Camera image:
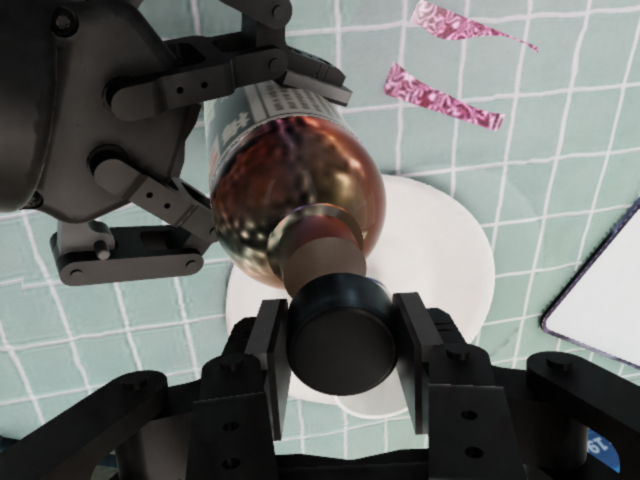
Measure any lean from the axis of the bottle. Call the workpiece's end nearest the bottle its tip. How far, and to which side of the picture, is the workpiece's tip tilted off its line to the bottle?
9° to the right
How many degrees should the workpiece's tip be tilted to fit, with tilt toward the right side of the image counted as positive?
-9°
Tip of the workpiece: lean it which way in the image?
Left
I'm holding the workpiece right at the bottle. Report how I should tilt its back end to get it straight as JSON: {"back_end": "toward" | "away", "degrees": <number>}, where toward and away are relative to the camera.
{"back_end": "away", "degrees": 7}
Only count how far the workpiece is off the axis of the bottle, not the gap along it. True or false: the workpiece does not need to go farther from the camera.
True
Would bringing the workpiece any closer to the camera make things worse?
No
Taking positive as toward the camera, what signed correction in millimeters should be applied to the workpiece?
+9.3 mm
